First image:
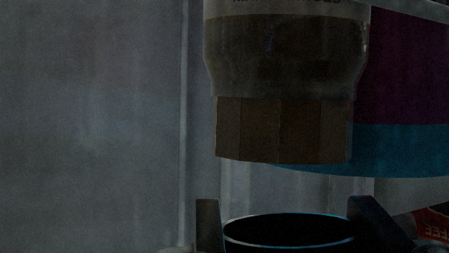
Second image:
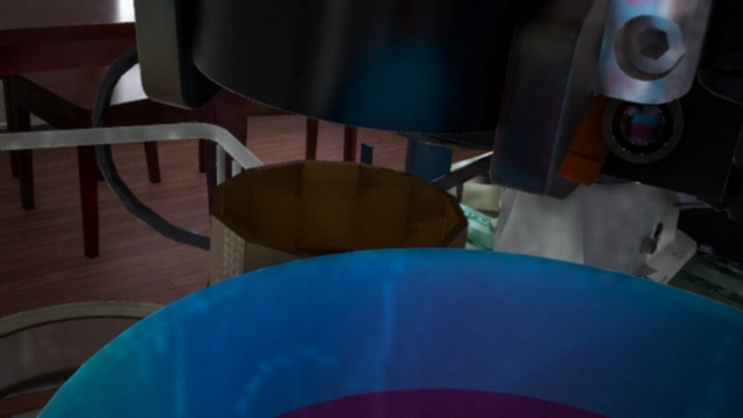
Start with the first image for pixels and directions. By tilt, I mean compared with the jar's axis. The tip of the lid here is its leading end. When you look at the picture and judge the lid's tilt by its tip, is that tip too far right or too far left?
The tip is too far left.
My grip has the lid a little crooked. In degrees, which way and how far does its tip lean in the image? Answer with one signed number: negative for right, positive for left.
4°
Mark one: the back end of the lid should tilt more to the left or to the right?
left
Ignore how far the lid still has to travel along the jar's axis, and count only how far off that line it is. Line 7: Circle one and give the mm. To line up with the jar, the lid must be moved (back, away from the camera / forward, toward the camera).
Forward, toward the camera, 8.5 mm
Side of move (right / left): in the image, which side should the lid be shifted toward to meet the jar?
Left
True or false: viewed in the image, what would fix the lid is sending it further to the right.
False
